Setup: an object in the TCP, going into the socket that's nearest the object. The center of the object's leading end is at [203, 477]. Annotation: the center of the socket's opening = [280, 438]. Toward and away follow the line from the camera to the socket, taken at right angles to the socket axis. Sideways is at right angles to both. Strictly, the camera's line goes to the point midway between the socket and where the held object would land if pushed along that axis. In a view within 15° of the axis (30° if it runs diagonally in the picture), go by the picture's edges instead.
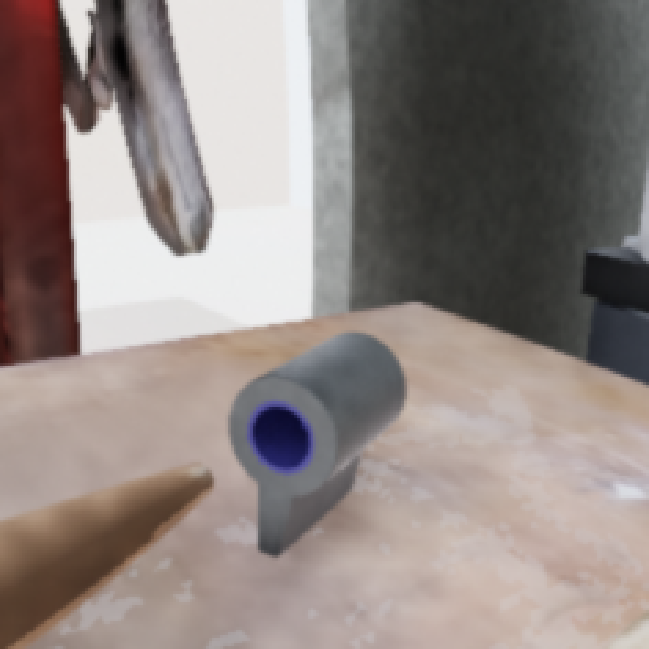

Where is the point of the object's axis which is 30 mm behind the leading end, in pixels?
[87, 541]
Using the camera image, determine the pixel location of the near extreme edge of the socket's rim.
[303, 423]
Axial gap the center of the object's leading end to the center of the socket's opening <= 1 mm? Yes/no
no
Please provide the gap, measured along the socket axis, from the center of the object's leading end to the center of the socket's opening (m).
0.0172 m
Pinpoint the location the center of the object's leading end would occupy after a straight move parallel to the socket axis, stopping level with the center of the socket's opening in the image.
[253, 444]
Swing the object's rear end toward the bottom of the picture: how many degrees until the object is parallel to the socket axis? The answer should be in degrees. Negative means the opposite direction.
+1.9
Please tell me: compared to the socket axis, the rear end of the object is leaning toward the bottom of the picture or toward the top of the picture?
up
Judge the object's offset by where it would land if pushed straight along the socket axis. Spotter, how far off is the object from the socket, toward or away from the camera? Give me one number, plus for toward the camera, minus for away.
-6.3 mm
